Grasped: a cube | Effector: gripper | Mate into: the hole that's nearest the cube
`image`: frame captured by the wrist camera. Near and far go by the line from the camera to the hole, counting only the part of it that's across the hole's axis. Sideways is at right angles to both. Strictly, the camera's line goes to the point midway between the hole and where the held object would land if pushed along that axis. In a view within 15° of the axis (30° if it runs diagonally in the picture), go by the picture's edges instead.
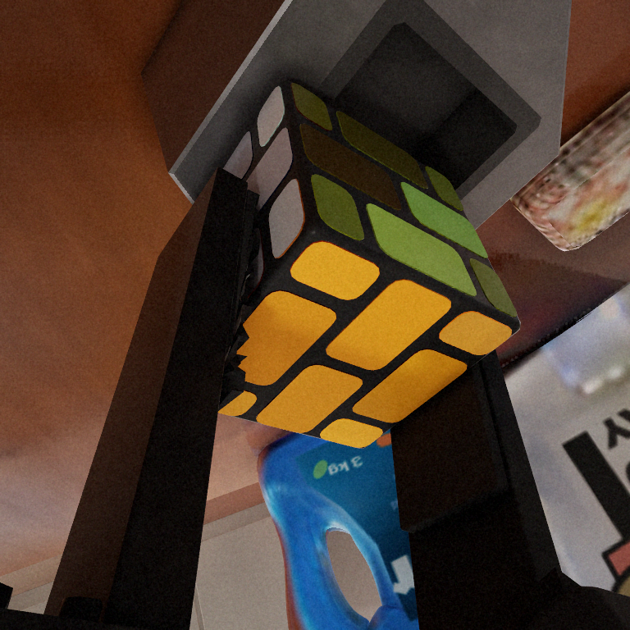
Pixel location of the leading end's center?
[312, 209]
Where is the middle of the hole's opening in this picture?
[390, 163]
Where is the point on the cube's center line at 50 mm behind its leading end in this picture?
[342, 356]
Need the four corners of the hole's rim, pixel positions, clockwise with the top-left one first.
[400, 17], [520, 127], [384, 258], [251, 202]
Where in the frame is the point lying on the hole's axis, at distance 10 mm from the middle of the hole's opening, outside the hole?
[405, 186]
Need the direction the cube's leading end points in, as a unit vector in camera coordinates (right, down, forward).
[-0.13, -0.73, 0.67]
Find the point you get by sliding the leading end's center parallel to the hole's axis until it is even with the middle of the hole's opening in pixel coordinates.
[304, 192]
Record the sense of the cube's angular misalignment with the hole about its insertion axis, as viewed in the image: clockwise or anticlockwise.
anticlockwise
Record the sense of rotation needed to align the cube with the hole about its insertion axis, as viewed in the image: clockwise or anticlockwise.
clockwise
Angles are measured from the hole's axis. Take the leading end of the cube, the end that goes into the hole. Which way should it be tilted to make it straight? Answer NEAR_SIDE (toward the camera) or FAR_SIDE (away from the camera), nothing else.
NEAR_SIDE
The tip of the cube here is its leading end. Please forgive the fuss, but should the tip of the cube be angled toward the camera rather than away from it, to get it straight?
Yes
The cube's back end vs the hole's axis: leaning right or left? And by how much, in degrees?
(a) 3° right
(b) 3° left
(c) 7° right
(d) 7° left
d
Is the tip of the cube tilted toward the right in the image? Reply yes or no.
yes
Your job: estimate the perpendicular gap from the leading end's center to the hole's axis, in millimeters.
25 mm
